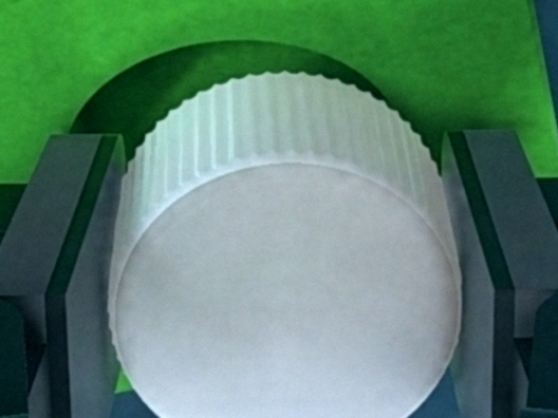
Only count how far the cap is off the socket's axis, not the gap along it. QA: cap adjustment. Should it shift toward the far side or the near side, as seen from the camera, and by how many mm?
Near side, 2.2 mm
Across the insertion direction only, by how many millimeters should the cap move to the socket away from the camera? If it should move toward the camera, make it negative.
-2.2 mm
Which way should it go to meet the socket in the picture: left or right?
Left
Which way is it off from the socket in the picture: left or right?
Right
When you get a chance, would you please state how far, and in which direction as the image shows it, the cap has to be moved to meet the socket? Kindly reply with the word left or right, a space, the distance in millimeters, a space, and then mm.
left 4.2 mm
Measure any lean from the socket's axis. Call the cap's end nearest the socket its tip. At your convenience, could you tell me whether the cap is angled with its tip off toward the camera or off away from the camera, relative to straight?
Away
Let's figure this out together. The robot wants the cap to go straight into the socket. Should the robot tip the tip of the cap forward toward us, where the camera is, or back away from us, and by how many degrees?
Forward toward us, 22 degrees.
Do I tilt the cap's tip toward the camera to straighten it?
Yes.
